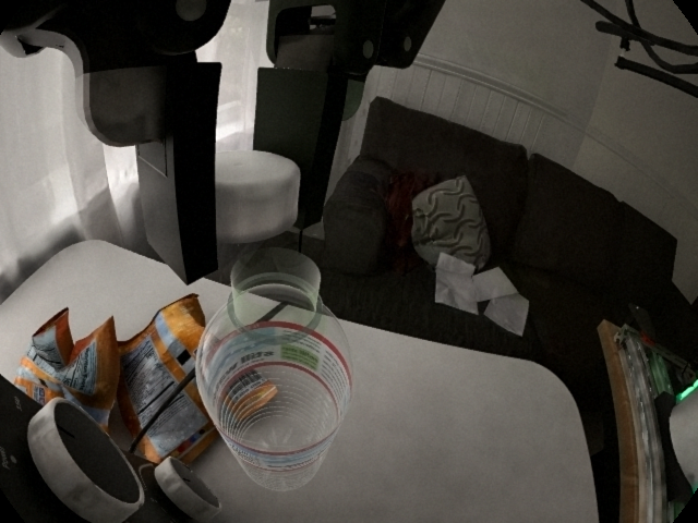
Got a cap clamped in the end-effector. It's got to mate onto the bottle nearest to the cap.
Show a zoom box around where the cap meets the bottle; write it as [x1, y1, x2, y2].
[130, 90, 440, 400]
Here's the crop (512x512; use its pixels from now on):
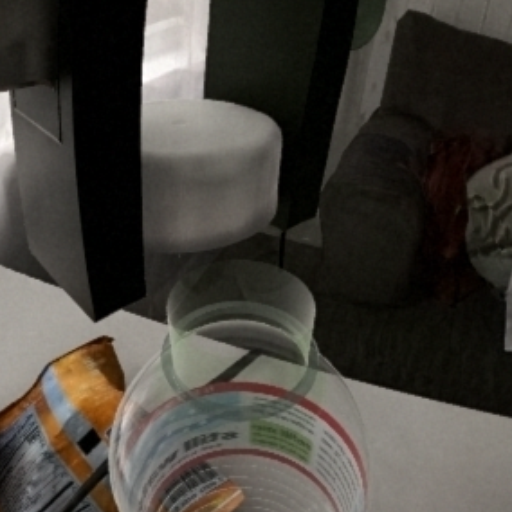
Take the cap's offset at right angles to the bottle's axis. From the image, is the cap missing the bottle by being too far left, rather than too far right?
Yes
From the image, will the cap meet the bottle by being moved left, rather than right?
No
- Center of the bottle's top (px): (240, 351)
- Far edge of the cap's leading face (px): (185, 162)
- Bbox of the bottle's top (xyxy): [161, 300, 319, 415]
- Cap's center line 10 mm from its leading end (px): (180, 131)
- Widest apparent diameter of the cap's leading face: 193 px
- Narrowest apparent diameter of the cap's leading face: 90 px
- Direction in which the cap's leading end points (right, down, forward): [-0.17, 0.80, 0.57]
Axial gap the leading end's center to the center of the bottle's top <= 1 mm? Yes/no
No
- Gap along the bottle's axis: 28.6 mm
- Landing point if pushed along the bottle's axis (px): (189, 347)
